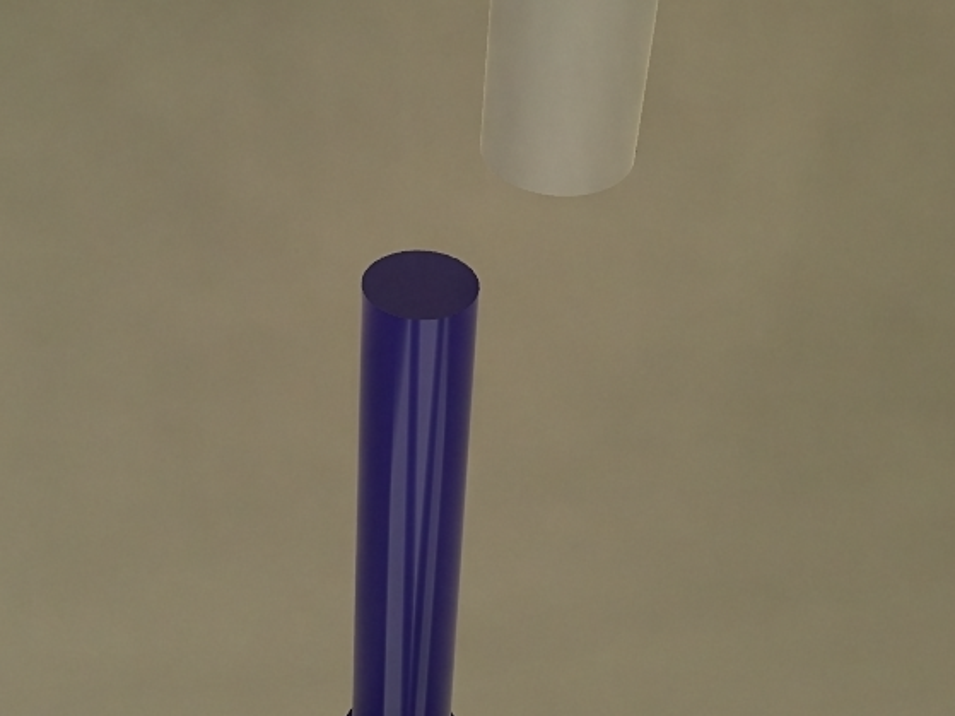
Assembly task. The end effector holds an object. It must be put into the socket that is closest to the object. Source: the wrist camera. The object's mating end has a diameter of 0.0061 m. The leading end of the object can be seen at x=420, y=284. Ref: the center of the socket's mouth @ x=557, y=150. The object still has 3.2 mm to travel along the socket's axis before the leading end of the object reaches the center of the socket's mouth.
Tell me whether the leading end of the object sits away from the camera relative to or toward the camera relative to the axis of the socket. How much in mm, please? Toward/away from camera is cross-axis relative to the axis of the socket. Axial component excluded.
toward, 8.0 mm

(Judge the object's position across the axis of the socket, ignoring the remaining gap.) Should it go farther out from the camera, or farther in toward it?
Farther out from the camera, 8.0 mm.

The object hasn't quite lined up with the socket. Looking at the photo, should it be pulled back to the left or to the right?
It should be pulled back to the right.

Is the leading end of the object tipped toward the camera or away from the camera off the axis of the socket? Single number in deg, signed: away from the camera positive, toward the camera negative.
4

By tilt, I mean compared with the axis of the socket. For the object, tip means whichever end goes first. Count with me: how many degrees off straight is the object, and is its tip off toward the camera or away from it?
4 degrees, away from the camera.
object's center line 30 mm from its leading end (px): x=403, y=670
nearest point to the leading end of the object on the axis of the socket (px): x=551, y=199
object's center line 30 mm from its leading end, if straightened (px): x=405, y=645
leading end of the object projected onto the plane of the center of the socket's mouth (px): x=422, y=233
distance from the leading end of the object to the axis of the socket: 10.4 mm
